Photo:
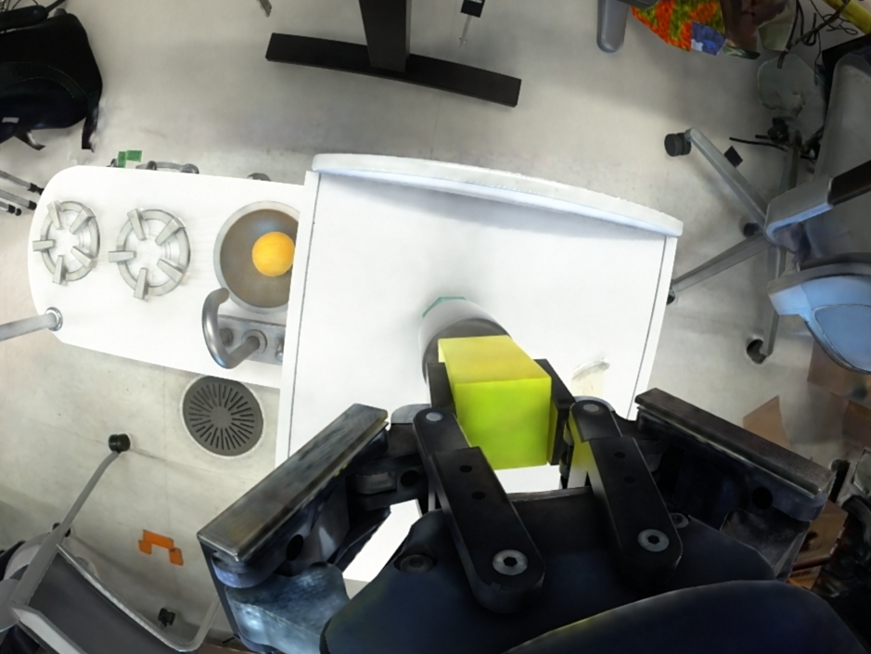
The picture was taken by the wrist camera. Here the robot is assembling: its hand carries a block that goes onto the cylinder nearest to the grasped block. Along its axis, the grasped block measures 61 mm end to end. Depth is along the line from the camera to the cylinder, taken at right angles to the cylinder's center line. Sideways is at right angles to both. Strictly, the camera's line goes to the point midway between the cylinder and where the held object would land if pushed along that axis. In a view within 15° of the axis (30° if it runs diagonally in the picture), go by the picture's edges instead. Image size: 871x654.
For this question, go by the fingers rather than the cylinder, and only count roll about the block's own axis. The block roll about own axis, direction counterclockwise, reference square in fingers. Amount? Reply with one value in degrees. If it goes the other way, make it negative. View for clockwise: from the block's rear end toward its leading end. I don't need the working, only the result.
1

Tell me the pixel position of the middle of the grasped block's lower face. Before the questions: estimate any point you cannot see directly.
[474, 371]

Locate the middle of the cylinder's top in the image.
[472, 367]

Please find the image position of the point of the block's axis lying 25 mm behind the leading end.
[484, 390]

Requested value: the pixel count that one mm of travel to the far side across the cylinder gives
2.1

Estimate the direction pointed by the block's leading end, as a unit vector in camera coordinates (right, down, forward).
[-0.02, -0.14, 0.99]

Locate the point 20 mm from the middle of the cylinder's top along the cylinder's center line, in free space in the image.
[478, 381]

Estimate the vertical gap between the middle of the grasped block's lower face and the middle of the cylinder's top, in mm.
12.3

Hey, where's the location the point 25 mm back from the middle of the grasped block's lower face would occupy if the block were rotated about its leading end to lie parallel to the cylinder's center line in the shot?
[483, 390]

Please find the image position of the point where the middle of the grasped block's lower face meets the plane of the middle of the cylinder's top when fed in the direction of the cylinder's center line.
[470, 363]
